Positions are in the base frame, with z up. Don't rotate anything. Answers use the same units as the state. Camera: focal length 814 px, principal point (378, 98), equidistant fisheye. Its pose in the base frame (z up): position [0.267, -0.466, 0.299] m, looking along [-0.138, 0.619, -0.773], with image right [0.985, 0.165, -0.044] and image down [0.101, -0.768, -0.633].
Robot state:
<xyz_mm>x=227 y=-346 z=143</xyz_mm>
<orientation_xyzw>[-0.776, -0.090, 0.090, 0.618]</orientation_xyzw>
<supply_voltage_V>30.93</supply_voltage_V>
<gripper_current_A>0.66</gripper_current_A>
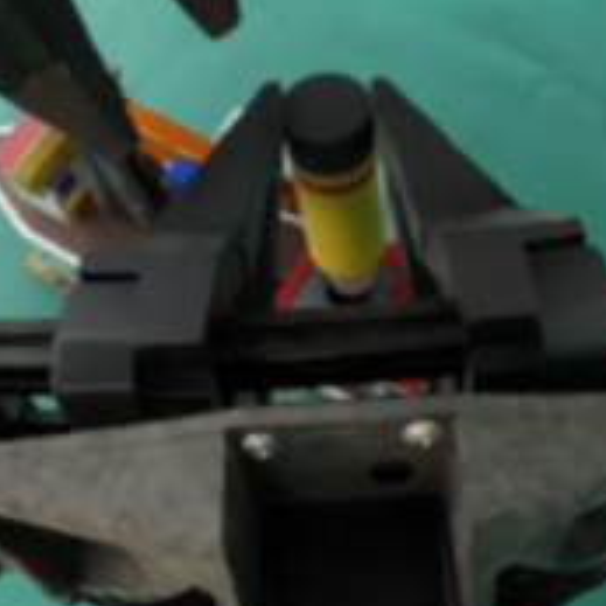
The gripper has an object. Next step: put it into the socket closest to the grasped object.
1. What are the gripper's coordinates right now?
x=227 y=-346 z=143
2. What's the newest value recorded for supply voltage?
30.93 V
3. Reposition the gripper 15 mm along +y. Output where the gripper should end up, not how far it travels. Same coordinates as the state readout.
x=227 y=-331 z=143
